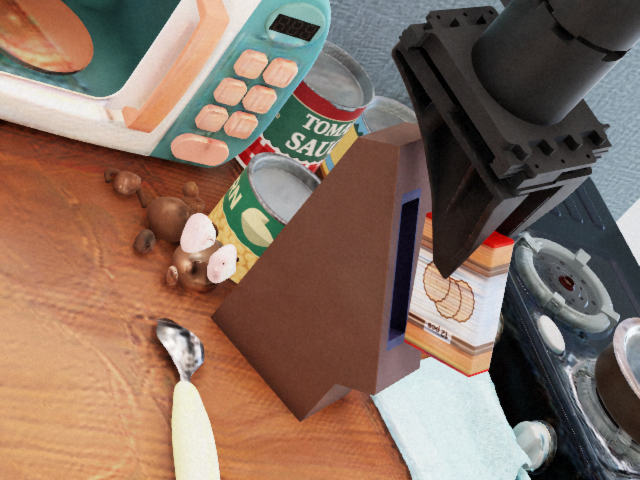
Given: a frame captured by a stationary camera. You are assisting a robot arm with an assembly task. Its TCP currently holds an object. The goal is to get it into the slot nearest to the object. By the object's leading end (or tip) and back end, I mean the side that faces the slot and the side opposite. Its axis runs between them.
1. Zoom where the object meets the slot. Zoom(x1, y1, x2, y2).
zoom(310, 120, 570, 380)
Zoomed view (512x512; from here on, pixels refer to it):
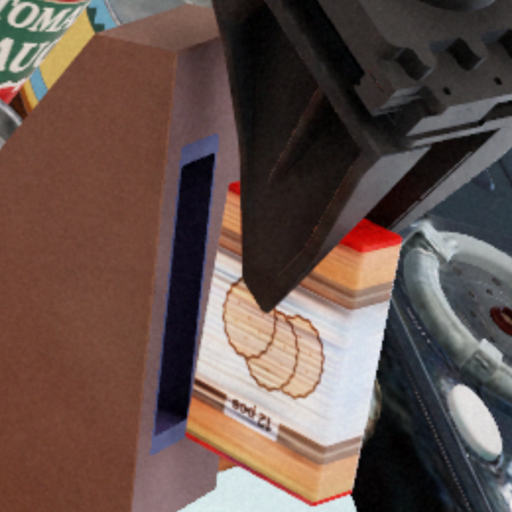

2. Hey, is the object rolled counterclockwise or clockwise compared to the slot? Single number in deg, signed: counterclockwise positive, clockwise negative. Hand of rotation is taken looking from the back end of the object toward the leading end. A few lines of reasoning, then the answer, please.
Across its leading end, its midline runs from (203, 430) to (248, 177)
Matched to the slot, that would run from (201, 431) to (250, 177)
So it's rolled about 1° counterclockwise
=> 1

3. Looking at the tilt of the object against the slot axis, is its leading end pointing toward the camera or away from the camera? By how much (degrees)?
12° away

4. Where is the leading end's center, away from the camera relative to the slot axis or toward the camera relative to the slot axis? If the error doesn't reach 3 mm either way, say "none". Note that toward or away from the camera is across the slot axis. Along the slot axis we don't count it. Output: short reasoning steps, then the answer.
Leading end at (225, 306), slot at (184, 295)
Gap along the axis ≈ 12.6 mm
Pushed straight in, it lands at (184, 295)
Its miss has a component of 0.3 px away from the camera
Scale that way ≈ 1.57 px/mm
Offset = 0.3 / 1.57 = 0.2 mm
=> none

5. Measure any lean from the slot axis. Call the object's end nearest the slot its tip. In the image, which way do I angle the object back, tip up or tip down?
Tip down
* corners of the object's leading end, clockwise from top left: (227, 181), (269, 172), (223, 424), (182, 436)
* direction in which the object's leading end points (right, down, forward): [-0.68, -0.36, 0.64]
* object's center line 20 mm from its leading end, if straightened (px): (291, 323)
